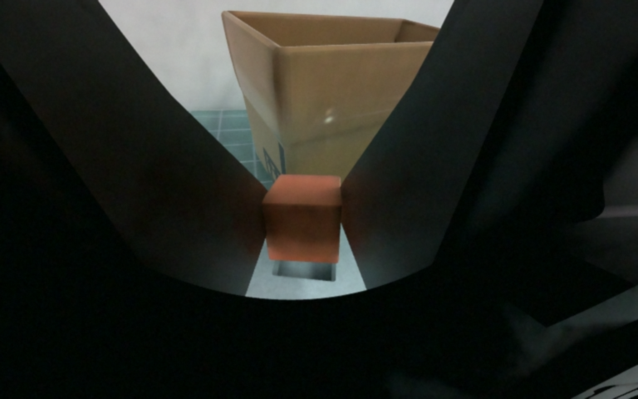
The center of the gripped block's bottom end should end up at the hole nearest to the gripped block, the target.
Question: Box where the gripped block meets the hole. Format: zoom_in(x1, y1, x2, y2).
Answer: zoom_in(200, 120, 380, 300)
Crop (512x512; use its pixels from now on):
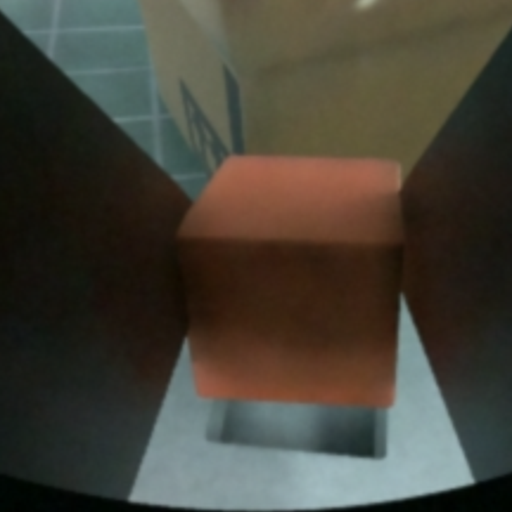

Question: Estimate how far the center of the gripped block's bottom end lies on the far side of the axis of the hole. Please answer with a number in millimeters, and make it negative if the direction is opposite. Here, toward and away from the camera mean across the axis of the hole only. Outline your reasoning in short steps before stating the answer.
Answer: Bottom at [306, 340], hole at [305, 366]
Gap along the axis ≈ 12.6 mm
Pushed straight in, it lands at [304, 367]
Its miss has a component of 0.9 px nearer to the camera
Scale that way ≈ 4.14 px/mm
Offset = 0.9 / 4.14 = 0.2 mm
So: -0.2

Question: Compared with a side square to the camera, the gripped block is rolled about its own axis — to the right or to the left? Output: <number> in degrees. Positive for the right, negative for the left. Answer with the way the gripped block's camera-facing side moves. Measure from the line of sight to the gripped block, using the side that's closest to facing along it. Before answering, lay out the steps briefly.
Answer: Across its bottom, its midline runs from [221, 335] to [393, 344]
Square to the camera, that would run from [218, 345] to [392, 335]
So it's rolled about 9° to the left
So: -9

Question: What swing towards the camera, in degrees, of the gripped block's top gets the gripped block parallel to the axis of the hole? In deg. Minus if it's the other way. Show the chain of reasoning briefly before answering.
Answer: If it were straight, the gripped block would be seen about 28° from end-on
It's seen about 49° from end-on
Its top leans 49 - 28 = 21° further from the camera, so its bottom points nearer to the camera
So: +21

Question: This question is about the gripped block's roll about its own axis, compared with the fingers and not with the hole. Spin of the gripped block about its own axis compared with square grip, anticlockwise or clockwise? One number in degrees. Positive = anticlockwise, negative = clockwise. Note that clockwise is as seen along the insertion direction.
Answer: -8

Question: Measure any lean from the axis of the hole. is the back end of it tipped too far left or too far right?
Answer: left

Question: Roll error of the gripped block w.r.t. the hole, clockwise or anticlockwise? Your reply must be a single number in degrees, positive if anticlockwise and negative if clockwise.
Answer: -1
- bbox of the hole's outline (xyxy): [203, 289, 389, 460]
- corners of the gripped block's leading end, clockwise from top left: [241, 287], [392, 294], [394, 411], [195, 399]
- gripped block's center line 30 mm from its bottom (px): [301, 211]
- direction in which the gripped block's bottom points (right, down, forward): [0.00, 0.88, 0.48]
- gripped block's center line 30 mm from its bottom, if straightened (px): [313, 251]
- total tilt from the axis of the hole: 22°
